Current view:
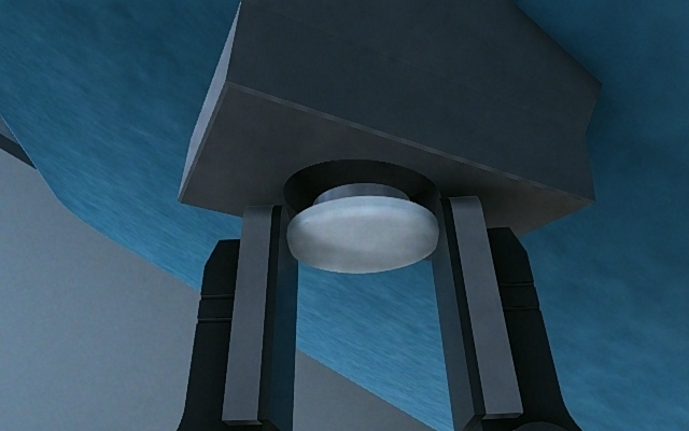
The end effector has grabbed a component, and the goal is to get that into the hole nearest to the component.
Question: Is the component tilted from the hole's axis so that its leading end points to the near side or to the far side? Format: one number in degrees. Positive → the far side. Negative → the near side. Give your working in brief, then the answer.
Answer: If it were straight, the component would be seen about 64° from end-on
It's seen about 63° from end-on
Its back end leans 64 - 63 = 1° to the near side, so its leading end points to the far side
So: +1
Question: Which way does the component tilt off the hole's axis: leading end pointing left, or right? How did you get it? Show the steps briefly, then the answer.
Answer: Leading end at [361, 207]
10 mm back along its center line: [363, 255]
If it were straight, that would be at [358, 255]
The difference has a component of 4.8 px right
At about 5.33 px/mm, that's 4.8 / 5.33 = 0.9 mm
Its back end leans asin(0.9 / 10) = 5° that way, so its leading end points left
So: left
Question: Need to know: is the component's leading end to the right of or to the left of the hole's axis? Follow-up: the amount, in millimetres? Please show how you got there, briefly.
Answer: Leading end at [361, 207], hole at [361, 199]
Gap along the axis ≈ 1.7 mm
Pushed straight in, it lands at [361, 200]
Its miss has a component of 0.5 px right
Scale that way ≈ 5.07 px/mm
Offset = 0.5 / 5.07 = 0.1 mm
So: 0.1 mm right
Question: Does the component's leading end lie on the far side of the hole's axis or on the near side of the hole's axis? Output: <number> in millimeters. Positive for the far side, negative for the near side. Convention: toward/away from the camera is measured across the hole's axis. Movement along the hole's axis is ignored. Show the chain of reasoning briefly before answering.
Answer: Leading end at [361, 207], hole at [361, 199]
Gap along the axis ≈ 1.7 mm
Pushed straight in, it lands at [361, 200]
Its miss has a component of 0.1 px to the far side
Scale that way ≈ 2.26 px/mm
Offset = 0.1 / 2.26 = 0.0 mm
So: 0.0
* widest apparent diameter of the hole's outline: 158 px
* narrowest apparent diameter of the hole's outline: 71 px
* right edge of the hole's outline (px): [439, 204]
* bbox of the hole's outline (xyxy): [283, 159, 440, 230]
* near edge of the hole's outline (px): [363, 159]
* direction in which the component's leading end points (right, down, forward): [-0.03, -0.90, 0.44]
